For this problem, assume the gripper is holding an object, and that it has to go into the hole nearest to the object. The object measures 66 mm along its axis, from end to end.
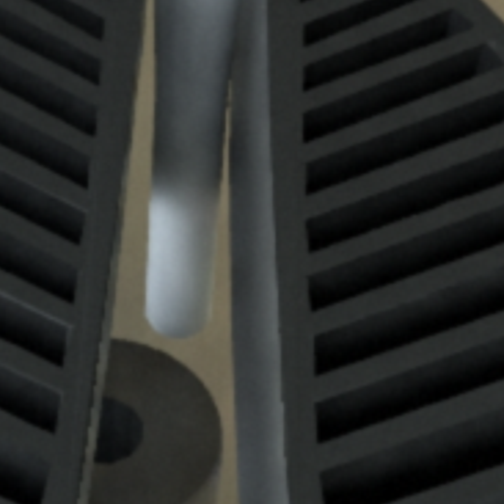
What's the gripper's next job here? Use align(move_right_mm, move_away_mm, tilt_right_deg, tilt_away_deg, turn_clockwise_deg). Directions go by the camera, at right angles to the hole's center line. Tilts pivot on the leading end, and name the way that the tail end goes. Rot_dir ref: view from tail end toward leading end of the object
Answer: align(-4.9, -8.4, 0, 4, 0)
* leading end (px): [178, 313]
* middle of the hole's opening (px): [101, 430]
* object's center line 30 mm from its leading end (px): [195, 13]
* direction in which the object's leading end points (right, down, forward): [-0.06, 0.66, 0.75]
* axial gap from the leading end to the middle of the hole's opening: 2.6 mm
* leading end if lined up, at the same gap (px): [101, 406]
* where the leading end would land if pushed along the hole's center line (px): [176, 337]
